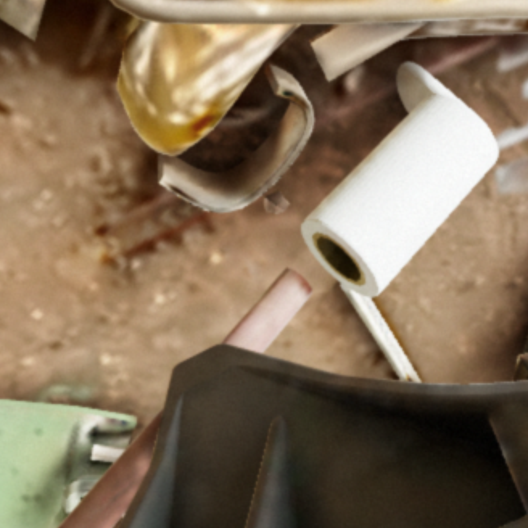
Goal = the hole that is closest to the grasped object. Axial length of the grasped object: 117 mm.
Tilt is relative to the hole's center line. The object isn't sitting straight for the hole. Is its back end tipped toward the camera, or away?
Toward
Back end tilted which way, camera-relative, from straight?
Toward the camera.
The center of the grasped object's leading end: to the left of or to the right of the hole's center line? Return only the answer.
left
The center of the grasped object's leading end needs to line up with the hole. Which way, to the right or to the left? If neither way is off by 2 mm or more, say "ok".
right
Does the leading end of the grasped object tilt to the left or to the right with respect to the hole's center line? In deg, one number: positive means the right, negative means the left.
-3
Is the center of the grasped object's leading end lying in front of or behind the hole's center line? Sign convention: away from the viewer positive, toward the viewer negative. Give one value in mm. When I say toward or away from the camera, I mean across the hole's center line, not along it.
-0.2
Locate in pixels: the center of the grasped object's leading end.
(298, 280)
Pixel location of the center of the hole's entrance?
(338, 259)
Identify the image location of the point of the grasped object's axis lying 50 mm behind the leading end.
(133, 475)
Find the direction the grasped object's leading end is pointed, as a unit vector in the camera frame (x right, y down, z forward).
[0.64, -0.60, 0.48]
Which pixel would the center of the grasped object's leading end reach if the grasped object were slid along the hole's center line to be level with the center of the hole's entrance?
(328, 249)
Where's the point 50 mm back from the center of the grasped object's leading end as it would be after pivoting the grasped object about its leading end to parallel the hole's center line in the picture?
(123, 465)
